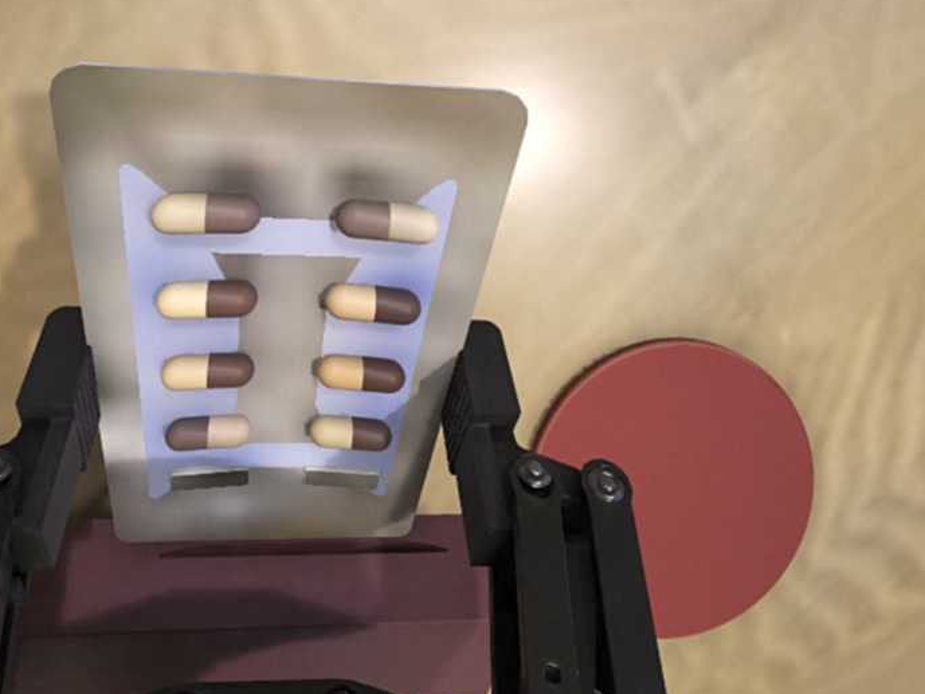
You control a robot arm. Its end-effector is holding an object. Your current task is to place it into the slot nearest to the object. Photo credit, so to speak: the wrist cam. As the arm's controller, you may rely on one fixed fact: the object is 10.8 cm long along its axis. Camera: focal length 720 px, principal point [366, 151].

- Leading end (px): [266, 539]
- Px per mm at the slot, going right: 4.8
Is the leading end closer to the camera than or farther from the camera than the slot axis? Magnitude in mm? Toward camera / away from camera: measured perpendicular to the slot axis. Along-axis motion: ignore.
Closer, 0.4 mm
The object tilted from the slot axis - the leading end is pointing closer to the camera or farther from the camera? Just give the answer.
Farther
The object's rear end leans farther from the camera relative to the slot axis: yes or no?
No
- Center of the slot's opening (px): [307, 548]
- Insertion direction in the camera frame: [-0.12, 0.85, 0.52]
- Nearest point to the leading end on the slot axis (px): [308, 540]
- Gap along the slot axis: 3.1 mm
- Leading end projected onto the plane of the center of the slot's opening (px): [265, 547]
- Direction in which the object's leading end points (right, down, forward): [-0.12, 0.82, 0.56]
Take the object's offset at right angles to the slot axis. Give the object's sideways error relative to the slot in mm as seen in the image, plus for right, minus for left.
-8.6 mm
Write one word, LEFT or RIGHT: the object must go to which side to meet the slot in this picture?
RIGHT
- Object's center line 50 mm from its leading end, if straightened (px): [279, 370]
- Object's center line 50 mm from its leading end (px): [278, 384]
